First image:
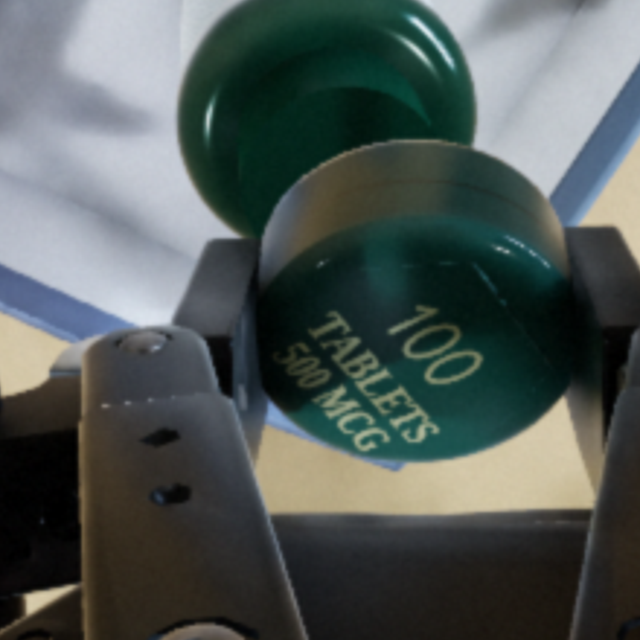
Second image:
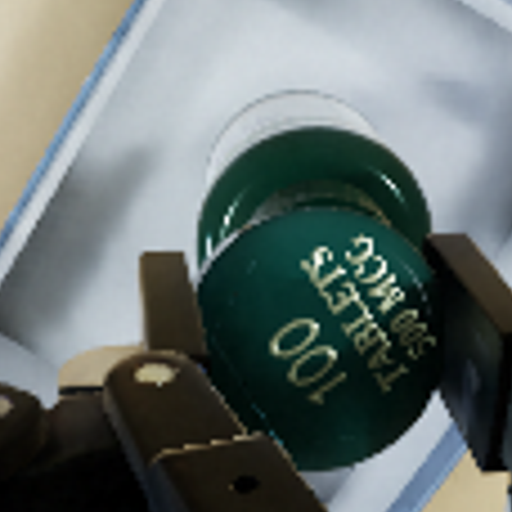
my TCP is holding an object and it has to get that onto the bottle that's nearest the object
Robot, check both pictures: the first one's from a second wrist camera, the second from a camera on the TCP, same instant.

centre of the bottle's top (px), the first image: [344, 185]
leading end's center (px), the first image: [412, 262]
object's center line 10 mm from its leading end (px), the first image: [414, 314]
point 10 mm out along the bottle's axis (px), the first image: [351, 212]
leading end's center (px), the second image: [301, 331]
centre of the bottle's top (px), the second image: [324, 278]
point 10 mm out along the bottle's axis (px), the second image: [328, 293]
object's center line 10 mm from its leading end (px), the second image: [312, 337]
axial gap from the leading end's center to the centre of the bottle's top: 29 mm
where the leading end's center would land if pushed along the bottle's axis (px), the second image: [293, 283]
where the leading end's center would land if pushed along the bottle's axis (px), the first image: [383, 177]

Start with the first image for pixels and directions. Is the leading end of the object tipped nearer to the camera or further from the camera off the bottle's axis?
nearer

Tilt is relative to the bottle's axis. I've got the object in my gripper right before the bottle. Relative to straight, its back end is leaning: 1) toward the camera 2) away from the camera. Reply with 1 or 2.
2

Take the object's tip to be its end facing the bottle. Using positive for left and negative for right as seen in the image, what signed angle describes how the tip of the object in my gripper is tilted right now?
-9°

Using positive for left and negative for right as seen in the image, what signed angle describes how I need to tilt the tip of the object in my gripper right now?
9°
